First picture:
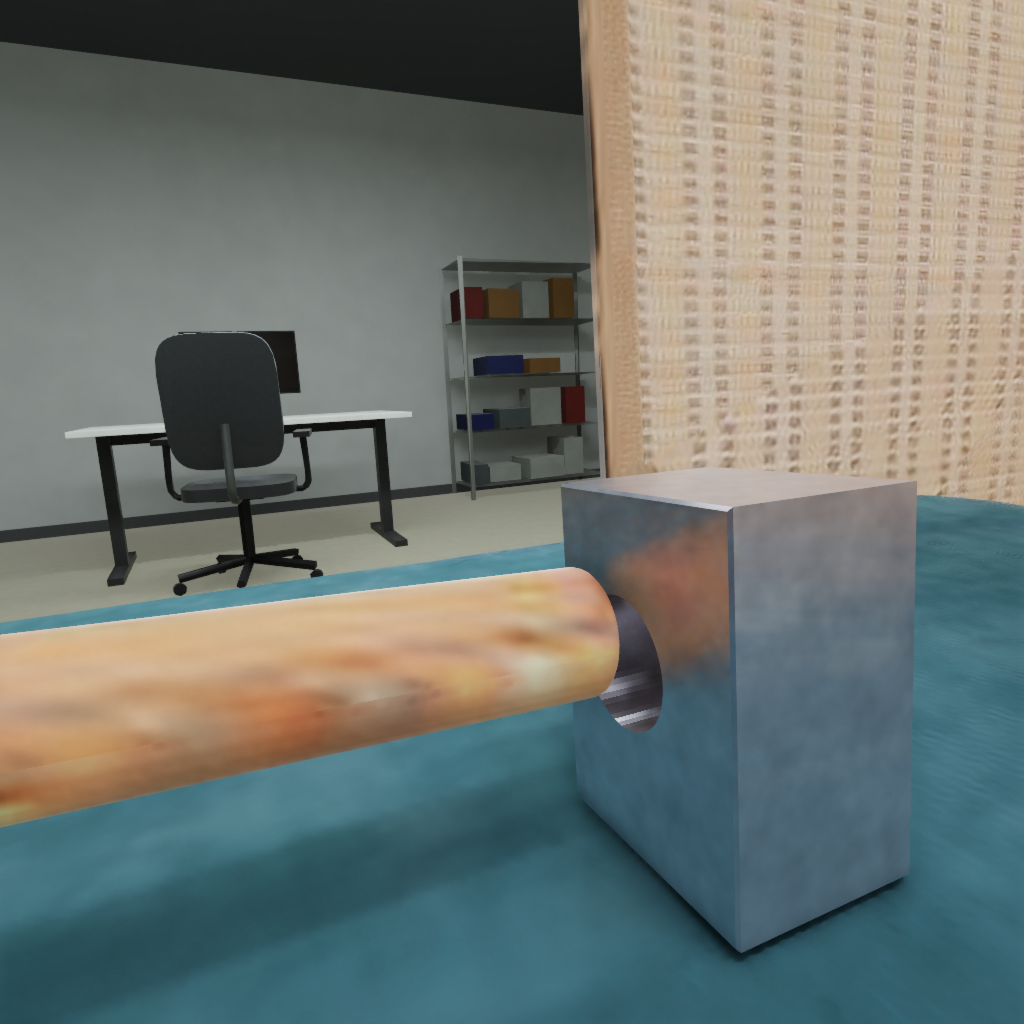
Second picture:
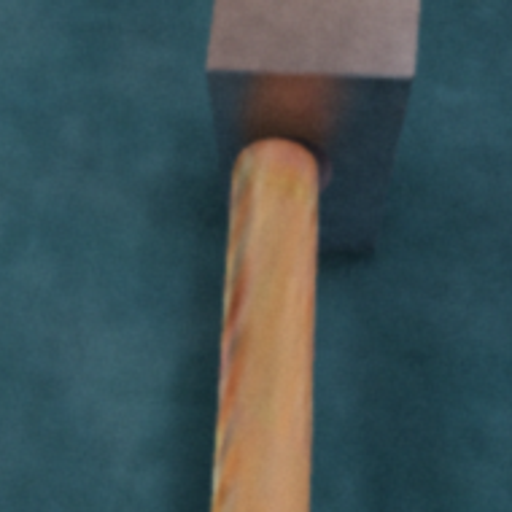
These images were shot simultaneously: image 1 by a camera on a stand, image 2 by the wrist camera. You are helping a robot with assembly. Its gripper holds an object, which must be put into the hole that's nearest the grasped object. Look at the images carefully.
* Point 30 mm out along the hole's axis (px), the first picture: x=481, y=696

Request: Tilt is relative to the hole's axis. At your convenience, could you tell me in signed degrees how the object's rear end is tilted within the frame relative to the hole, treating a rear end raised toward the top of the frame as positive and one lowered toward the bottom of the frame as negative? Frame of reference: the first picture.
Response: +2°

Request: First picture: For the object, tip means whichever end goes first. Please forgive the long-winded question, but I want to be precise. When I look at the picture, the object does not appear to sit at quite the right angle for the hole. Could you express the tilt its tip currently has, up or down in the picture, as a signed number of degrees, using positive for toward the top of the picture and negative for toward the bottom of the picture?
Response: -2°
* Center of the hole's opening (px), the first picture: x=620, y=663
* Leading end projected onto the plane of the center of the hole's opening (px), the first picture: x=610, y=625
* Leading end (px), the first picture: x=583, y=631
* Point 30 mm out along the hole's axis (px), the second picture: x=279, y=257

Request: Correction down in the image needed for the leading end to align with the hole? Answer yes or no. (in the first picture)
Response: Yes

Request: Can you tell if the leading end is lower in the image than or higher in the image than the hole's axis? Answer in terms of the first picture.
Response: Higher
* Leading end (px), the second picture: x=275, y=171

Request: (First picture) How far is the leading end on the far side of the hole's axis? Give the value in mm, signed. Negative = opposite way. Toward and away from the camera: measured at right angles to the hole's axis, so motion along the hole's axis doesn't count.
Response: 0
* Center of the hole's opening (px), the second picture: x=288, y=171
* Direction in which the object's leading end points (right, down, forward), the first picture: [0.89, -0.06, 0.46]
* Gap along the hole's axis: 6 mm

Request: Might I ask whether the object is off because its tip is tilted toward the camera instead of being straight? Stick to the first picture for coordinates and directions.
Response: No

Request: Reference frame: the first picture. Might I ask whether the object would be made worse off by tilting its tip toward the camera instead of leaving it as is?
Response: No
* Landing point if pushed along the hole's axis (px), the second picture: x=277, y=153
